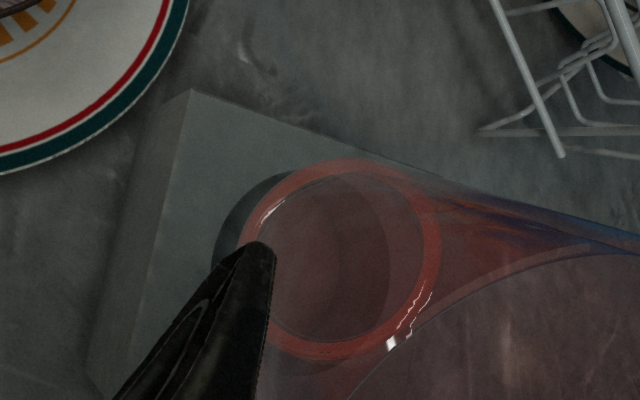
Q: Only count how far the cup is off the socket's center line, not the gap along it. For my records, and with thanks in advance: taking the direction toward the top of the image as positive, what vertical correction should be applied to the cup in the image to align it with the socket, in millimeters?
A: -4.6 mm

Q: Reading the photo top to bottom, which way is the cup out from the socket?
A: Toward the top

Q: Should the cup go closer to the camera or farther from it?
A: Farther

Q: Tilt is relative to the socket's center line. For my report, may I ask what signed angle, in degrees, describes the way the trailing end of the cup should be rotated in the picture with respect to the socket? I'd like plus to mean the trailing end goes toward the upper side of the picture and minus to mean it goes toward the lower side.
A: +20°

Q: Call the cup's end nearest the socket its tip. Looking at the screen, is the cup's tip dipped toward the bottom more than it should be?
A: No

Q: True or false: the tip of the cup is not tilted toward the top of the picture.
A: False

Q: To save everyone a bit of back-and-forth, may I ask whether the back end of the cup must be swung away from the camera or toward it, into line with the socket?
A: Away
